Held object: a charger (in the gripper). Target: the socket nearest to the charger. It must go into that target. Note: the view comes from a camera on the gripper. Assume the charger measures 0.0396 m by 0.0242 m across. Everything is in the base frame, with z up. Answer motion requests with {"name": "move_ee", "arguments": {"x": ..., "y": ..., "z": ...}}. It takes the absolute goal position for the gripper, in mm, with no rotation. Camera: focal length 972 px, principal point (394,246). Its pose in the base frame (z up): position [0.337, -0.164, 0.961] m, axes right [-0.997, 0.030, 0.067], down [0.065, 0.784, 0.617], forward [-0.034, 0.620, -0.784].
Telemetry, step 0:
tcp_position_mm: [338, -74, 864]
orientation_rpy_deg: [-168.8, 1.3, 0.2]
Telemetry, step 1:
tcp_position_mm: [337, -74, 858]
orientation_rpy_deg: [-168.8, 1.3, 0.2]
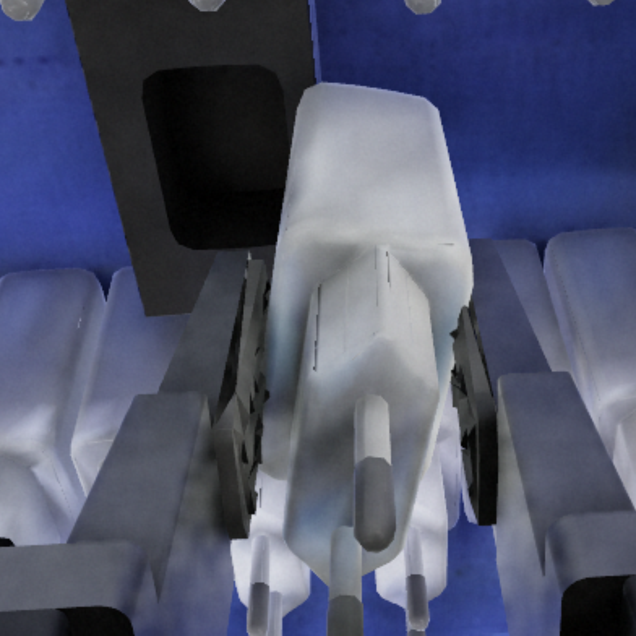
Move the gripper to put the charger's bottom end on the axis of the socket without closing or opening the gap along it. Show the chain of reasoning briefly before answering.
Now at [337, -74, 858]
Move by [24, 1, 0]
x: 337 + 24 = 361
y: -74 + 1 = -73
z: 858 + 0 = 858
=> {"name": "move_ee", "arguments": {"x": 361, "y": -73, "z": 858}}
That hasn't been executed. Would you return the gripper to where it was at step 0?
{"name": "move_ee", "arguments": {"x": 338, "y": -74, "z": 864}}
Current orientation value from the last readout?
[-168.8, 1.3, 0.2]
